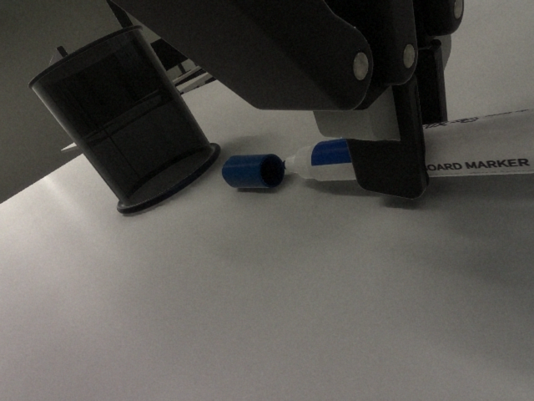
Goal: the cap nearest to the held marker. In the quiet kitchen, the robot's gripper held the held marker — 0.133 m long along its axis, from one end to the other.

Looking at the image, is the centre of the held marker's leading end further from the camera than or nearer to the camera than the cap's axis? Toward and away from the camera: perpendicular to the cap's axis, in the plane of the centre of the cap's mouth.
Nearer
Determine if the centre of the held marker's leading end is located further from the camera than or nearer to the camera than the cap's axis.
Nearer
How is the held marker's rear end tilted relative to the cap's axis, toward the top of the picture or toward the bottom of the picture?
Up
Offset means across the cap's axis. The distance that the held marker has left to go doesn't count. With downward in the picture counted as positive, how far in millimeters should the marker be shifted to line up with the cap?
+2.6 mm
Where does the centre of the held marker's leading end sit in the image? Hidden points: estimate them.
(282, 165)
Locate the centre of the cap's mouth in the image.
(272, 170)
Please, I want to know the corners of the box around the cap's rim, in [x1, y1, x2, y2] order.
[260, 156, 283, 185]
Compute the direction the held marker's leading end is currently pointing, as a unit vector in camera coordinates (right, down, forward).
[-0.60, -0.02, 0.80]
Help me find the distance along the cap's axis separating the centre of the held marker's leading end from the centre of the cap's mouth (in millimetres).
8.8
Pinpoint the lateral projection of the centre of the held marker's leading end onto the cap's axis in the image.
(284, 170)
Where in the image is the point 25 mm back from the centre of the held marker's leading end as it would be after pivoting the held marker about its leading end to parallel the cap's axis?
(322, 163)
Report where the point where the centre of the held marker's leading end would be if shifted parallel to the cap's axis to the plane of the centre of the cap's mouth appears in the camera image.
(270, 165)
